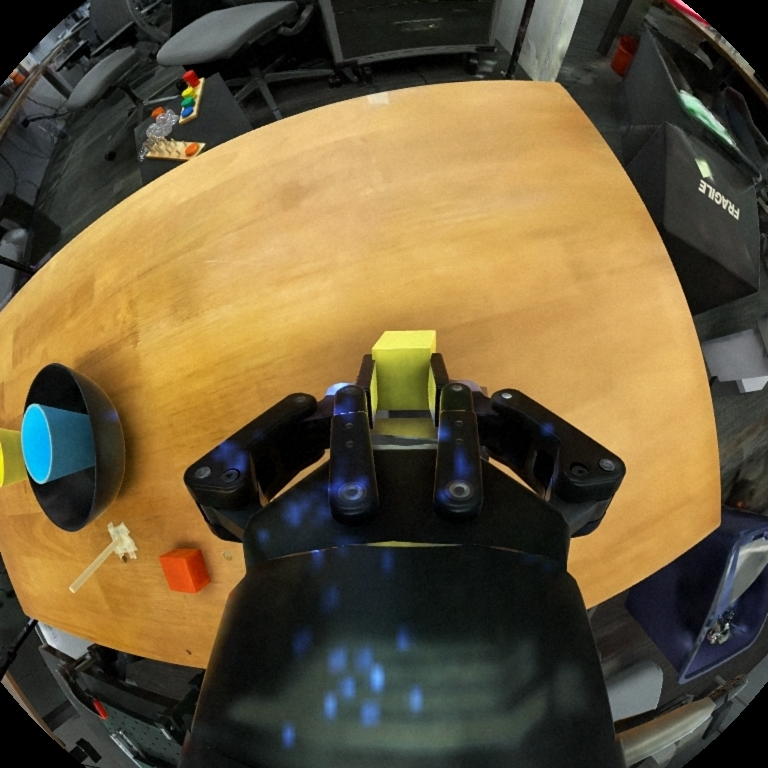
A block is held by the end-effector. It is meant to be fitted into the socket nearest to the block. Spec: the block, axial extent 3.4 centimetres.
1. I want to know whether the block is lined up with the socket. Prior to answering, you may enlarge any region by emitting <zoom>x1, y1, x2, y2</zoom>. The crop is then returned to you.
<zoom>360, 330, 480, 450</zoom>
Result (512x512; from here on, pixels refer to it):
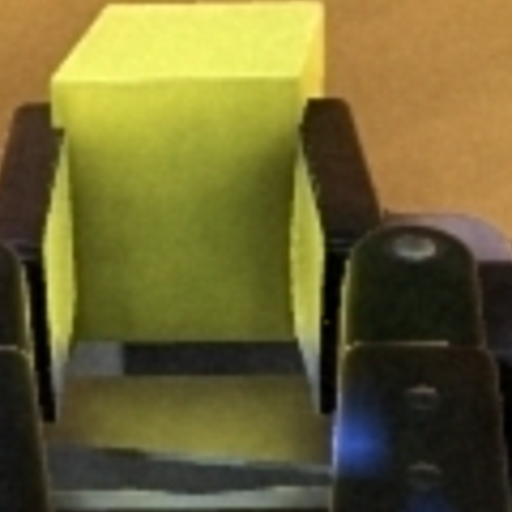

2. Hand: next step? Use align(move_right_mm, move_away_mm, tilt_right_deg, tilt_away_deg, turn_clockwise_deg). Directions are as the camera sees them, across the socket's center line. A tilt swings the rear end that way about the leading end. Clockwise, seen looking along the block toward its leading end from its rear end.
align(0.3, 0.0, 0, 0, 0)

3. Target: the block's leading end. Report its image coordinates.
[201, 288]

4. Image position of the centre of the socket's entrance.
[204, 314]

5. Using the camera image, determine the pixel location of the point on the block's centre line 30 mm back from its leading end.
[195, 66]

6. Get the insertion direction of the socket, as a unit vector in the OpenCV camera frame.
[0.06, 0.90, 0.44]

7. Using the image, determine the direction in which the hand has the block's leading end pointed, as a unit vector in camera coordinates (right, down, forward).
[0.05, 0.90, 0.44]

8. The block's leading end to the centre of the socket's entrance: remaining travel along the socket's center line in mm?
3.8 mm

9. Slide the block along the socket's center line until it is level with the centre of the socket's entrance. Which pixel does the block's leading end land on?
[201, 314]
